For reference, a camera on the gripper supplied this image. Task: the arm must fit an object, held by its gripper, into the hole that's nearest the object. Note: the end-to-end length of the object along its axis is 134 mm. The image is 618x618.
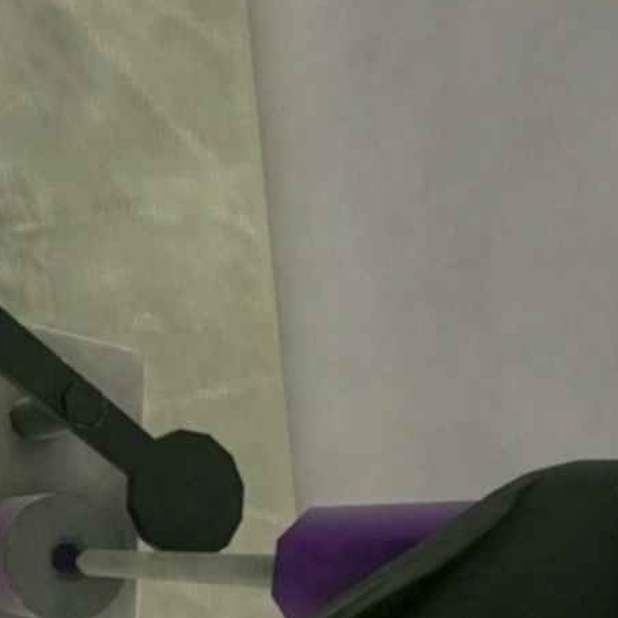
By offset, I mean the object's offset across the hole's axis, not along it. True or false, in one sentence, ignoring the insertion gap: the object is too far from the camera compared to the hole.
False, it is not too far from the camera.

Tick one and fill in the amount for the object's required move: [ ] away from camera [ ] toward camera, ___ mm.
Away from camera, 2.2 mm
